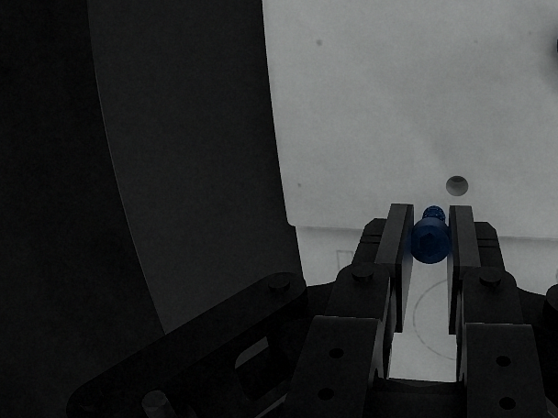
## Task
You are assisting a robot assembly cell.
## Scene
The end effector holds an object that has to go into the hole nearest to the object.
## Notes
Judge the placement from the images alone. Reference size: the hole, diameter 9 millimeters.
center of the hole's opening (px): [457, 186]
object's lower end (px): [434, 216]
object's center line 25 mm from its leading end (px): [430, 241]
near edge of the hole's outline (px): [457, 176]
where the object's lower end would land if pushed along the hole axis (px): [437, 188]
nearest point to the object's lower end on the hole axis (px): [456, 214]
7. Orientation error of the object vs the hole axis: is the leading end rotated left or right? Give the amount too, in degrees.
0.0 deg
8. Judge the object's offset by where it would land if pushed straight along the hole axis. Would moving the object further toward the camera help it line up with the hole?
Yes
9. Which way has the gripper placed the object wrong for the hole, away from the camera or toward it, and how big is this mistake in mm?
Away from the camera, 1.6 mm.
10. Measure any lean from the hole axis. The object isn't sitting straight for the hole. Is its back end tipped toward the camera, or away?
Toward
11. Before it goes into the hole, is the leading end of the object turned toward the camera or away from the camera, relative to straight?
away
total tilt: 10.5 deg
